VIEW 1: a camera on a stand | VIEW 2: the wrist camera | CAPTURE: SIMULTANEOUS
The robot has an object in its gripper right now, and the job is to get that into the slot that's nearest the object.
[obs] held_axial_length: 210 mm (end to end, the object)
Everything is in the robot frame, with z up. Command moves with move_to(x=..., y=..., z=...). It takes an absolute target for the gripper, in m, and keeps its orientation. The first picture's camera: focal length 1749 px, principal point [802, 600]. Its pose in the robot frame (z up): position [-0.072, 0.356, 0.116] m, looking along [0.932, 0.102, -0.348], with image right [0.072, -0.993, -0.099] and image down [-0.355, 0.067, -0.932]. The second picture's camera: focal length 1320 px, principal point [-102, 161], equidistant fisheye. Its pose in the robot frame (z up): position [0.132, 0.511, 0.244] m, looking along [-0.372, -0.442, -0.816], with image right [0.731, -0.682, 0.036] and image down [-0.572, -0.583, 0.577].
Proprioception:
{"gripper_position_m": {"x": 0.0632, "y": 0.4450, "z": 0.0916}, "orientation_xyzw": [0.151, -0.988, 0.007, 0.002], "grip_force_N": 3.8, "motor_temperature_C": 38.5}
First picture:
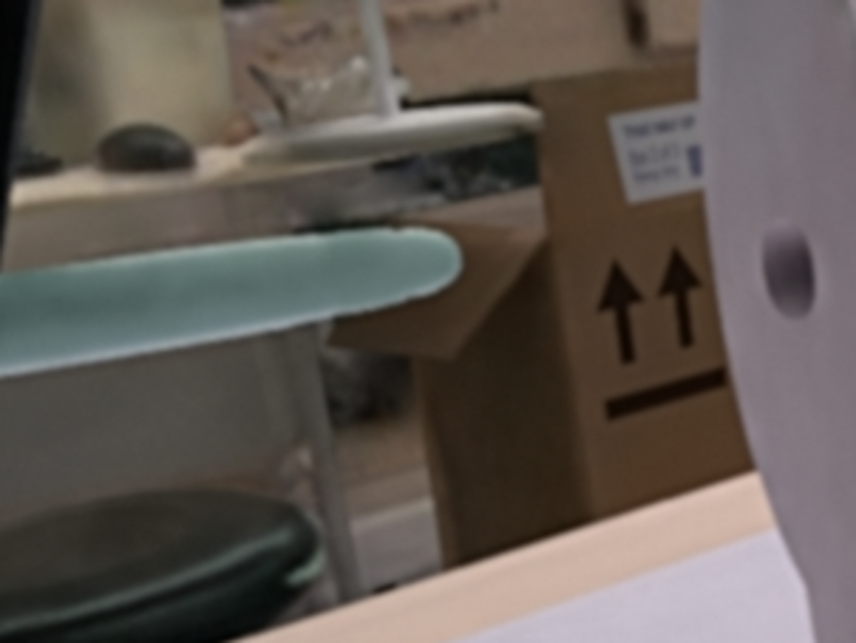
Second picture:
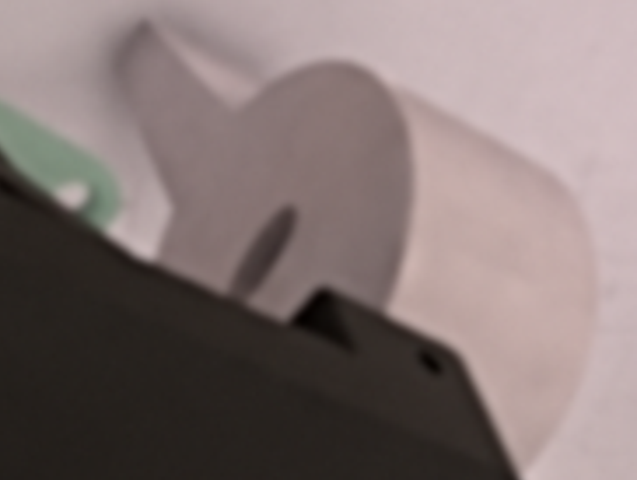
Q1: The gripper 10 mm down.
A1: move_to(x=0.0632, y=0.4450, z=0.0816)
